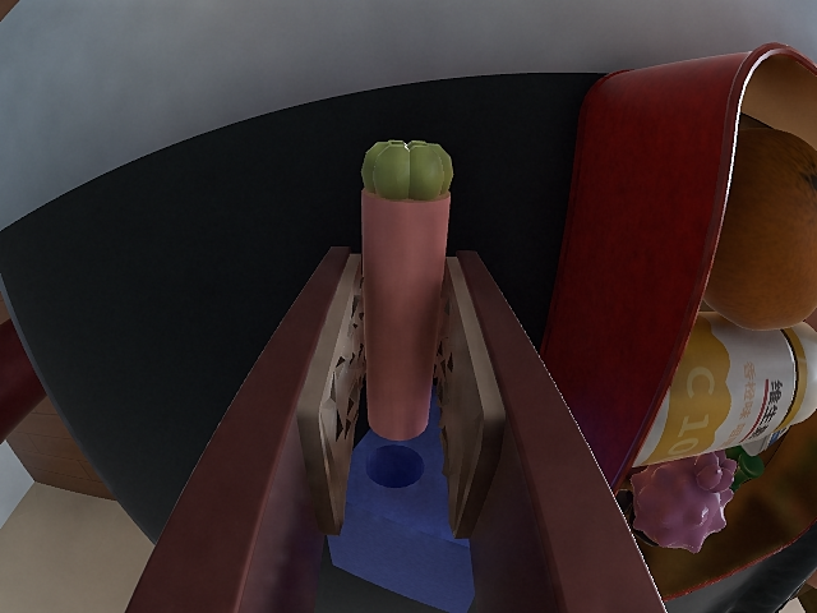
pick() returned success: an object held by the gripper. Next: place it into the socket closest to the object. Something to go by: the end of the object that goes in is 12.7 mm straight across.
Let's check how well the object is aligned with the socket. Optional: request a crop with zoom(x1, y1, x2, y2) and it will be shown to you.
zoom(200, 203, 610, 613)
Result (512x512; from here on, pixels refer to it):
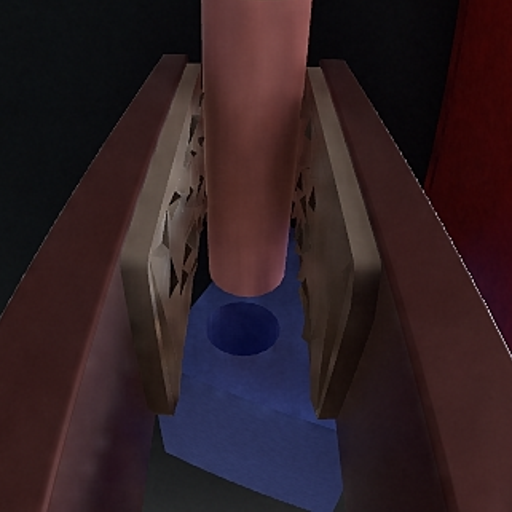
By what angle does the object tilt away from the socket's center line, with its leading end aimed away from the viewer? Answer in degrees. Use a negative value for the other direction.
6
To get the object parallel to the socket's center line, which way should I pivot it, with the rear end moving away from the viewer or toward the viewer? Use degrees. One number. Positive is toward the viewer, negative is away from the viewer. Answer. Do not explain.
-6
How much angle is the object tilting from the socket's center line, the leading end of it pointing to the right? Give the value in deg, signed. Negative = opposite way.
0
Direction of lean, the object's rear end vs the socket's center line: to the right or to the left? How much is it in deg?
0°
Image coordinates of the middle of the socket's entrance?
[242, 327]
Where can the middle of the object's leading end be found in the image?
[246, 274]
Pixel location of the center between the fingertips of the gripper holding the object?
[251, 134]
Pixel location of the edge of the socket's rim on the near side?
[241, 356]
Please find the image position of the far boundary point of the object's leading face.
[247, 249]
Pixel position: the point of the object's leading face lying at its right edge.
[284, 275]
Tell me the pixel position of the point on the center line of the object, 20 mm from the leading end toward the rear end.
[250, 179]
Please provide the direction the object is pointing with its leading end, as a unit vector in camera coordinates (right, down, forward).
[-0.04, 0.86, 0.50]
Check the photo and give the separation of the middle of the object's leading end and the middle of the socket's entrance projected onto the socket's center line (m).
0.0140 m
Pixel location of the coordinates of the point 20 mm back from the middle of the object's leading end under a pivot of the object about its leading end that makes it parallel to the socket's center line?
[251, 172]
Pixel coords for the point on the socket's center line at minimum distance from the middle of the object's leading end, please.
[244, 272]
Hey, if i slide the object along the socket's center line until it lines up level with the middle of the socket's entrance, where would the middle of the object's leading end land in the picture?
[244, 329]
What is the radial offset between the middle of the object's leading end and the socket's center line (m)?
0.0006 m
